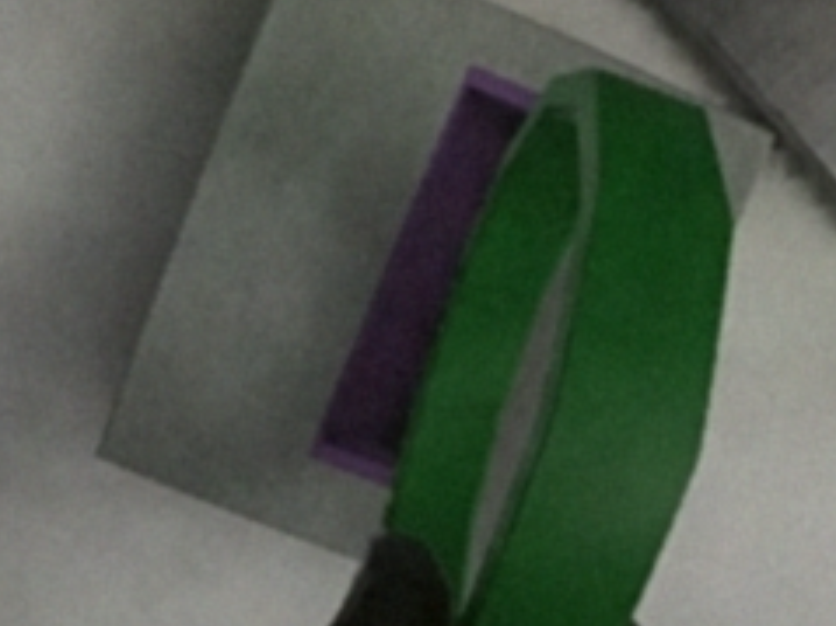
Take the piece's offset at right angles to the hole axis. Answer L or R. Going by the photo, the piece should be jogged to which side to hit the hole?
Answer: L
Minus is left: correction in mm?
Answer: -3.5 mm
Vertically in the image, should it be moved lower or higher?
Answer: Higher
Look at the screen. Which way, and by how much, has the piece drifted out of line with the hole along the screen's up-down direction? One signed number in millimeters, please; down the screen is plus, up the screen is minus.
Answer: +6.1 mm
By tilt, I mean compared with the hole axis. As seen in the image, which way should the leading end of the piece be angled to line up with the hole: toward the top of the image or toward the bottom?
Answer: bottom
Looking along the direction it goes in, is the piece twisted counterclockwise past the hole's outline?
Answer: Yes.
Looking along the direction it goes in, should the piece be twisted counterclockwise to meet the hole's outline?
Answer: No.
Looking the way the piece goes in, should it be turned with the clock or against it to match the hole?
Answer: With it
